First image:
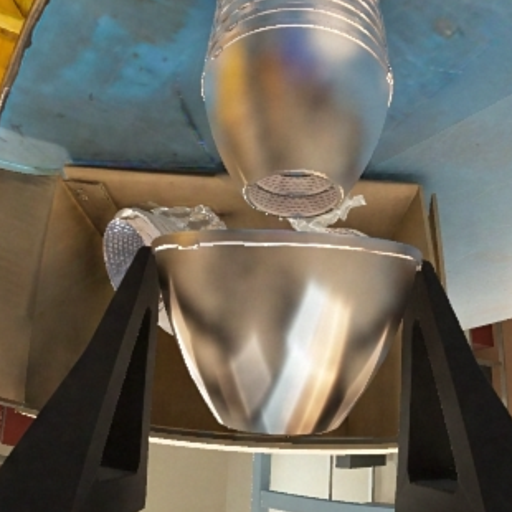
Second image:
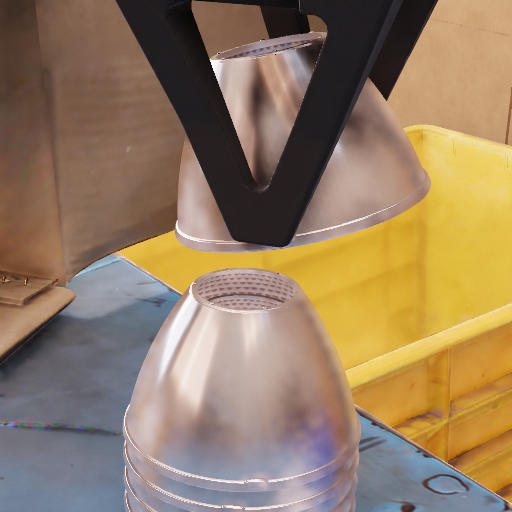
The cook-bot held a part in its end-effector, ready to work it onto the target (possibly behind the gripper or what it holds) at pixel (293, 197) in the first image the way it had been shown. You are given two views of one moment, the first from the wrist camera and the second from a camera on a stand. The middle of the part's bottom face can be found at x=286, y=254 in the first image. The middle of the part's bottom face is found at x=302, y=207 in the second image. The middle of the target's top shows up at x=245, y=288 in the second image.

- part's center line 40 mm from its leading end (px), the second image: x=272, y=64
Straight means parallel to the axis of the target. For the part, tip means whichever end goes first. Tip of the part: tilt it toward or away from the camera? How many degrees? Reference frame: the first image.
Away, 14.3°
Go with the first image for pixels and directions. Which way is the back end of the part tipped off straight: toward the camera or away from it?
The back end is tipped away from the camera.
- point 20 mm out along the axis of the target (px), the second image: x=247, y=222
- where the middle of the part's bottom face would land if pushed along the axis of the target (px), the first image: x=289, y=172
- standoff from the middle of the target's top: 2.57 cm
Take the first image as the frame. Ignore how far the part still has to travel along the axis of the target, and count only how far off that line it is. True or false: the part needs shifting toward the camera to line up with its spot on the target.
False
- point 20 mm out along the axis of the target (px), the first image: x=291, y=255
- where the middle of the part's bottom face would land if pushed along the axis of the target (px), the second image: x=298, y=292
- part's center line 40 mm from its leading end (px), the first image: x=279, y=403
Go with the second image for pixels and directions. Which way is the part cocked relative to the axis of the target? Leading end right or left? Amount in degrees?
right, 13.9°
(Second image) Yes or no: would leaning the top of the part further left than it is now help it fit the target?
no
